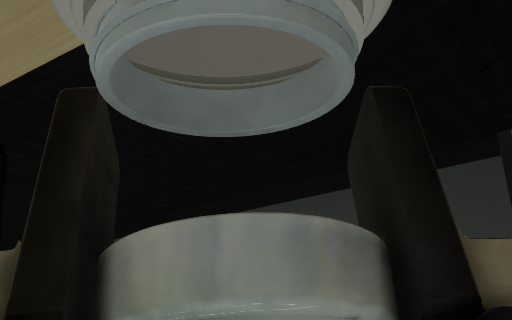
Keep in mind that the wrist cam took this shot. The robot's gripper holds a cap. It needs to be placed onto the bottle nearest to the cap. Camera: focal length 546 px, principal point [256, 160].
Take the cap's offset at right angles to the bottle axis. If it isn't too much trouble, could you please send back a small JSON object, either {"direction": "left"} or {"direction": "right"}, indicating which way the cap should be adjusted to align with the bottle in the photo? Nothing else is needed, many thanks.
{"direction": "left"}
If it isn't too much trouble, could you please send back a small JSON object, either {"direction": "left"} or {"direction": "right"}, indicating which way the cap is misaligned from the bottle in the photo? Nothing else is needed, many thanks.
{"direction": "right"}
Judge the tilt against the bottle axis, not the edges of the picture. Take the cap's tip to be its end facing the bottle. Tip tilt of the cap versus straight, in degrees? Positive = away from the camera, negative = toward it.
+9°
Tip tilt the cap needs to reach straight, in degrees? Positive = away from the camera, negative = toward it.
-9°
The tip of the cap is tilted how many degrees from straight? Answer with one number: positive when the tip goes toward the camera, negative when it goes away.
-9°
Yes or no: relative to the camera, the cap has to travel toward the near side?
Yes
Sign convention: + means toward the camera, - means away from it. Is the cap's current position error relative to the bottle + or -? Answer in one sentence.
The error is -.
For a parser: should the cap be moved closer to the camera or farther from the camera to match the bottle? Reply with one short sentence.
It should be moved closer to the camera.
